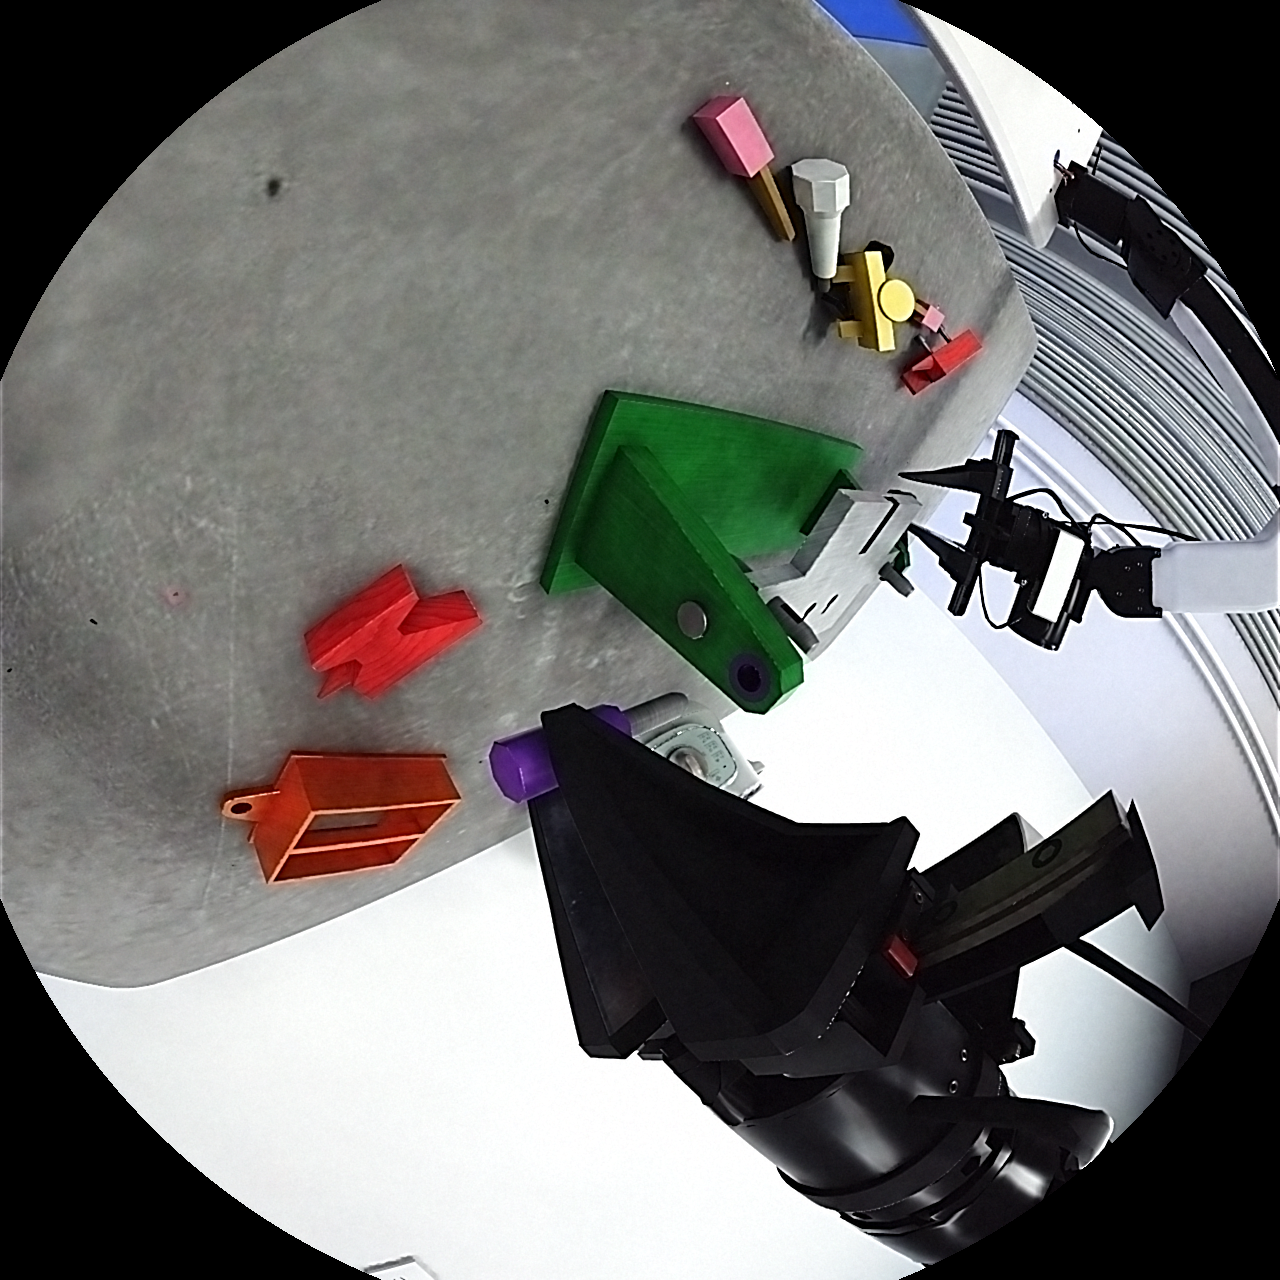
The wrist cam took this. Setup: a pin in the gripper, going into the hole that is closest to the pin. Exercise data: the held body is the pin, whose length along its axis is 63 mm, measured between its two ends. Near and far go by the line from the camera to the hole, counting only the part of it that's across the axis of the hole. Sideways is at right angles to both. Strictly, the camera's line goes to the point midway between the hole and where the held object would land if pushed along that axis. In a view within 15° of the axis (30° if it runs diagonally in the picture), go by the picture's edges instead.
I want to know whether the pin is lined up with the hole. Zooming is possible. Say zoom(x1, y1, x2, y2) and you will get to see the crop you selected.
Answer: zoom(530, 550, 780, 800)
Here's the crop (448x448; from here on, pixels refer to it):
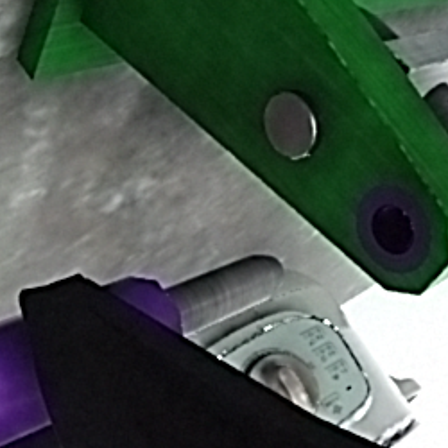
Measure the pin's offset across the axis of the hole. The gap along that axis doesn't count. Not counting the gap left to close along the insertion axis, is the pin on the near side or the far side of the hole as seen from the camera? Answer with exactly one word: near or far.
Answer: far
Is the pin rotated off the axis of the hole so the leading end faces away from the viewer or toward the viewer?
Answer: away
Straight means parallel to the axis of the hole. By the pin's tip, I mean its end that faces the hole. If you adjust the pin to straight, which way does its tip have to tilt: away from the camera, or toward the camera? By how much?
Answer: Toward the camera, 7.1 degrees
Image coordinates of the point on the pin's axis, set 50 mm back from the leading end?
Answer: (37, 368)
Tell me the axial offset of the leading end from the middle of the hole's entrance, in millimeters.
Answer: 31.4 mm
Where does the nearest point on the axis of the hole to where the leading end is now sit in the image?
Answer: (284, 282)
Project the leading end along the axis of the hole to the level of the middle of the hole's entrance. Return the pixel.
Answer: (381, 220)
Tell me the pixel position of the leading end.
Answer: (272, 271)
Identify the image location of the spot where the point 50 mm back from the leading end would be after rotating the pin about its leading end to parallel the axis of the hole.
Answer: (21, 381)
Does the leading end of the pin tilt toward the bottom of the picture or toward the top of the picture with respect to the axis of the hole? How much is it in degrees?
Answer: down, 0.9 degrees
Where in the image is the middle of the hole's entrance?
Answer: (392, 229)
